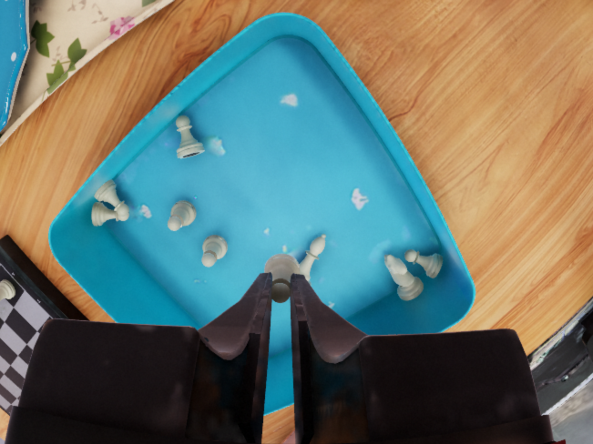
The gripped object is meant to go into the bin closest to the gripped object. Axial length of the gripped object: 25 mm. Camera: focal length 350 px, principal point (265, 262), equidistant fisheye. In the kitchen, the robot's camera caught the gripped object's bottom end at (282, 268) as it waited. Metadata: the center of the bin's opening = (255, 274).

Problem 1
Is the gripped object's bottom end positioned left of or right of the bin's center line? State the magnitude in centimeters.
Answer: Right, 1.21 cm
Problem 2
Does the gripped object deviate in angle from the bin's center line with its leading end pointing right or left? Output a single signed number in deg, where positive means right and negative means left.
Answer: 0
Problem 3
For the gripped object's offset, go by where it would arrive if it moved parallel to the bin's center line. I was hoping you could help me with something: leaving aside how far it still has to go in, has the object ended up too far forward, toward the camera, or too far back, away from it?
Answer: forward
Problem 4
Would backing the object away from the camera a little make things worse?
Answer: No
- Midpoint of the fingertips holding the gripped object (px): (280, 271)
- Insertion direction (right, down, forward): [0.09, -0.47, 0.88]
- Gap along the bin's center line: 0.48 cm
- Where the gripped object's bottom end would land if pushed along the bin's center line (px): (282, 263)
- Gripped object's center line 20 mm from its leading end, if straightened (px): (279, 292)
